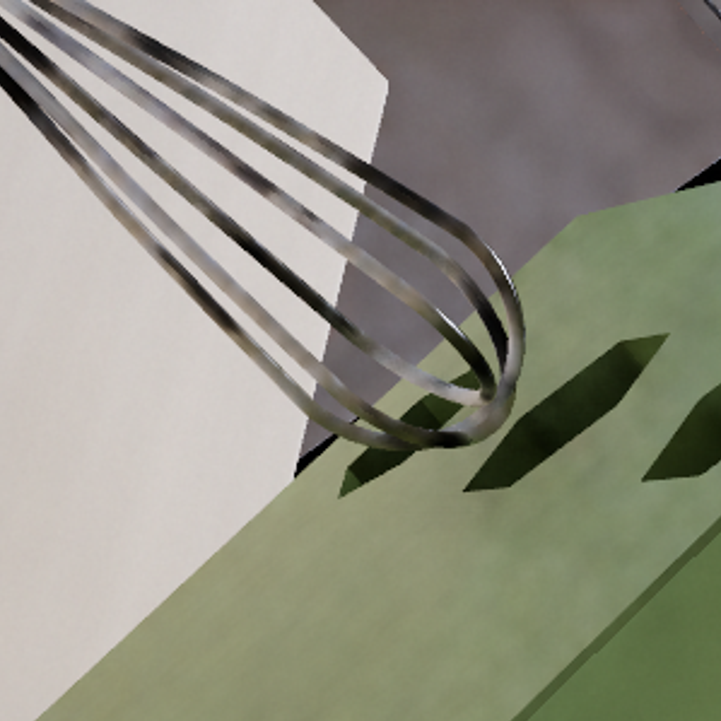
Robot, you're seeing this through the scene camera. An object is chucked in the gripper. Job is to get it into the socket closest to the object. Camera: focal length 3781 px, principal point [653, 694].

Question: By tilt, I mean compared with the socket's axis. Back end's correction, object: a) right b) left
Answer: a
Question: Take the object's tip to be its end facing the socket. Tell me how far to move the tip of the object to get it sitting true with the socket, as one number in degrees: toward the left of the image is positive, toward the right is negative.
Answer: 11°
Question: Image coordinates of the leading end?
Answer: [507, 417]
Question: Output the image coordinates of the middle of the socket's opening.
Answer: [565, 412]
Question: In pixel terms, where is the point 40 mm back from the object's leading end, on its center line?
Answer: [75, 69]
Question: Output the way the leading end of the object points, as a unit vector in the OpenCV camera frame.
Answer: [0.76, 0.60, 0.24]
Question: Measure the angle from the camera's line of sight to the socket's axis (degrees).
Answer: 78°
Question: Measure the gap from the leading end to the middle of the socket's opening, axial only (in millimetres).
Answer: 2.6 mm
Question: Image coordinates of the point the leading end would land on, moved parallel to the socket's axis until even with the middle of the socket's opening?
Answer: [529, 444]
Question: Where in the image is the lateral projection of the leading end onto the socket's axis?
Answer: [543, 386]
